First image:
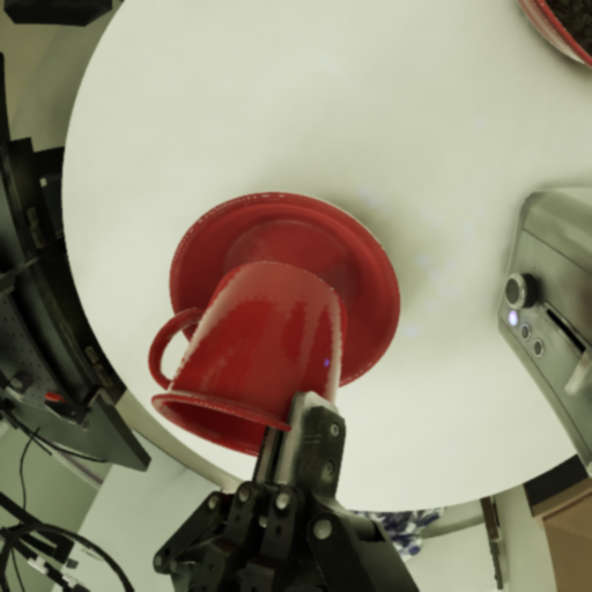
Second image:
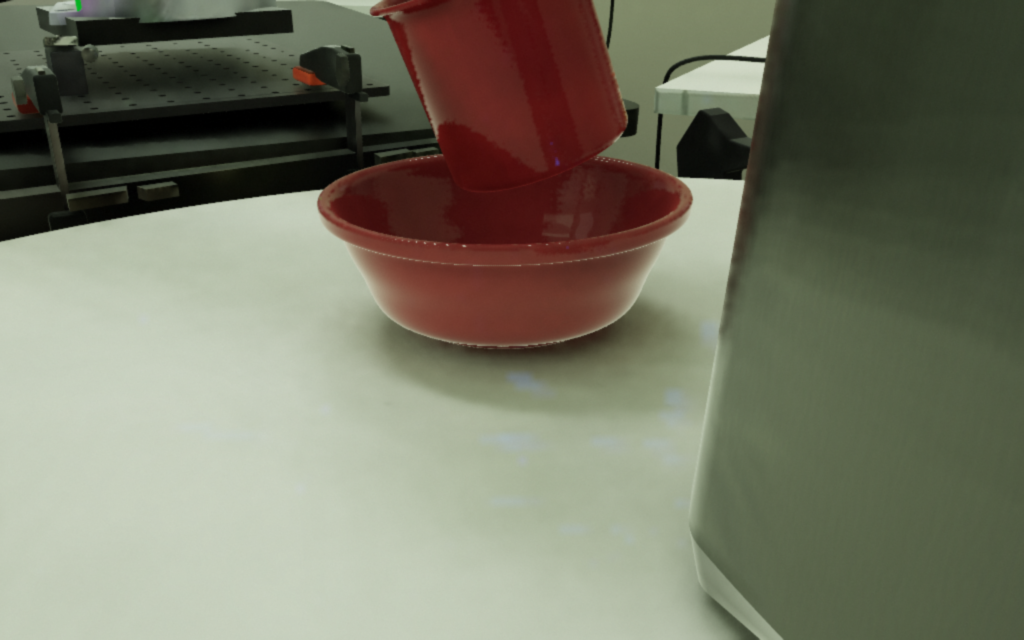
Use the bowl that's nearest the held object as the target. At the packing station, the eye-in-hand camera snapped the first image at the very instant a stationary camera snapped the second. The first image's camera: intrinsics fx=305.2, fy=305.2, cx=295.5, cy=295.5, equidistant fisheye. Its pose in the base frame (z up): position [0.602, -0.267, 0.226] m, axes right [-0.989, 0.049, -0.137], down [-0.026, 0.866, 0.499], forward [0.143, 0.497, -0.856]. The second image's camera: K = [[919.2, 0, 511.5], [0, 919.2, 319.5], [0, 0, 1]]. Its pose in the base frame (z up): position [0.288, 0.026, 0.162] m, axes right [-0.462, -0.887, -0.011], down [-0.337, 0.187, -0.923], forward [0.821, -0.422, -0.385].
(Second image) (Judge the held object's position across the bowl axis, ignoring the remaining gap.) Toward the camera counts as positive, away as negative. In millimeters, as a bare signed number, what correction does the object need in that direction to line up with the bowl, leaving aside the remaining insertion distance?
1.3
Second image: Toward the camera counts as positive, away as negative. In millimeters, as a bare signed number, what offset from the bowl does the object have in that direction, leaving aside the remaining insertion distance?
-1.3
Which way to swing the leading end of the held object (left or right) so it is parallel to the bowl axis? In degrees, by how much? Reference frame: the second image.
19.3° left
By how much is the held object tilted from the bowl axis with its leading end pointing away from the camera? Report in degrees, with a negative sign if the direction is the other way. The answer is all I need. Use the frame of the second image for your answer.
3.7
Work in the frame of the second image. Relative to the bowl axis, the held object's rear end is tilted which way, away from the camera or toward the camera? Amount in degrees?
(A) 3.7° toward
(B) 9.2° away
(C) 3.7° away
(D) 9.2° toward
A
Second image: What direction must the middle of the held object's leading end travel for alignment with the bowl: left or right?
left
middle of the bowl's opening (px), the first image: (277, 314)
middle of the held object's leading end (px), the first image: (281, 308)
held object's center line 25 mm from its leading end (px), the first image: (270, 342)
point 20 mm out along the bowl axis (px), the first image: (271, 332)
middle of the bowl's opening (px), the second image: (504, 189)
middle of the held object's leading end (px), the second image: (541, 153)
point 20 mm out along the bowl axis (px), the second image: (504, 144)
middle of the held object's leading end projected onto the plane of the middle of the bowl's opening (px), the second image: (541, 188)
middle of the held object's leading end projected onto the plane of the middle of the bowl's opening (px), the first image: (285, 295)
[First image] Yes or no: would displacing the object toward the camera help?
No
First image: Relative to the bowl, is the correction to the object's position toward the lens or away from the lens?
Away from the lens
